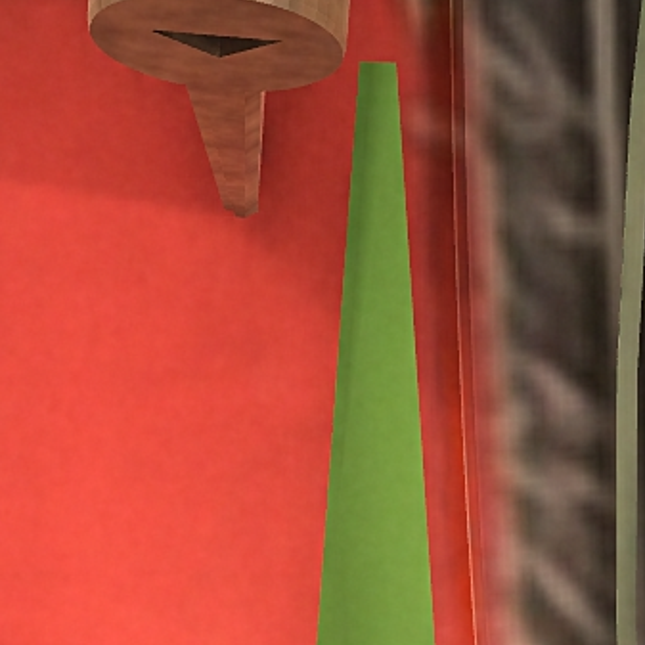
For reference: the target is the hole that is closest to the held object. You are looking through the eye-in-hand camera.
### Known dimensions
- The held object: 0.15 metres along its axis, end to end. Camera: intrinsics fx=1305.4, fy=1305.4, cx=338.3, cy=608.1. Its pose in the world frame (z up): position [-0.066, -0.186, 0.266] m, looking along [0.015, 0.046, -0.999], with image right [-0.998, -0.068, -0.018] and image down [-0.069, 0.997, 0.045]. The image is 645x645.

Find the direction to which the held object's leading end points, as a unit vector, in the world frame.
[0.07, -1.00, 0.00]

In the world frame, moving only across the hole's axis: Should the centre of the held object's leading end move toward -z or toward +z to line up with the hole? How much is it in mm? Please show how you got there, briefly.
Move to the right ≈ -9.4 mm, along [-1.00, 0.00, -0.08]
Move further from the camera ≈ 2.3 mm, along [0.08, 0.00, -1.00]
z: -9.4 × -0.08 + 2.3 × -1.0 = -1.5 mm
=> -z, 1.5 mm

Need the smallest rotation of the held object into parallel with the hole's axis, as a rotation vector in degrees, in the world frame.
[0, 0, -4]

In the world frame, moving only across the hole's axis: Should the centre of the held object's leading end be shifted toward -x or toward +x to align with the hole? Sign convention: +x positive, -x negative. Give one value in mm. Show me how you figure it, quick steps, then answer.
Move to the right ≈ -9.4 mm, along [-1.00, 0.00, -0.08]
Move further from the camera ≈ 2.3 mm, along [0.08, 0.00, -1.00]
x: -9.4 × -1.0 + 2.3 × 0.08 = 9.6 mm
=> 9.6

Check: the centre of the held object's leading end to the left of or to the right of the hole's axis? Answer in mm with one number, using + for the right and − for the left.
9.4

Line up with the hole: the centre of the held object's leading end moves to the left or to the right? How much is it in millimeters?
left, 9.4 mm

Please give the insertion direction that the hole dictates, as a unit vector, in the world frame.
[0.00, -1.00, 0.00]

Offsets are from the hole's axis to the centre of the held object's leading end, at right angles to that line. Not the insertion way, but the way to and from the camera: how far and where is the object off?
2.3 mm too close to the camera

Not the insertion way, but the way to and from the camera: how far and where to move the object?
2.3 mm farther from the camera

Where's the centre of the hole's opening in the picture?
(217, 46)

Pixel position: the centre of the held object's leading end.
(377, 63)

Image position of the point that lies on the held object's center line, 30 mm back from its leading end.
(378, 583)

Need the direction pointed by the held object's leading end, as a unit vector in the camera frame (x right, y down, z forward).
[0.00, -1.00, -0.05]

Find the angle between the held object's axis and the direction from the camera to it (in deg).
70 degrees

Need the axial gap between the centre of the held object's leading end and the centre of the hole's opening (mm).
1.0 mm

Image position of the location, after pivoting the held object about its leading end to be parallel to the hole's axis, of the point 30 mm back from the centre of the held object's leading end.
(341, 581)

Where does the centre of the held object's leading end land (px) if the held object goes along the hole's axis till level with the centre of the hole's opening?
(378, 46)

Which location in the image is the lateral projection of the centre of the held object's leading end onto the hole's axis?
(216, 63)
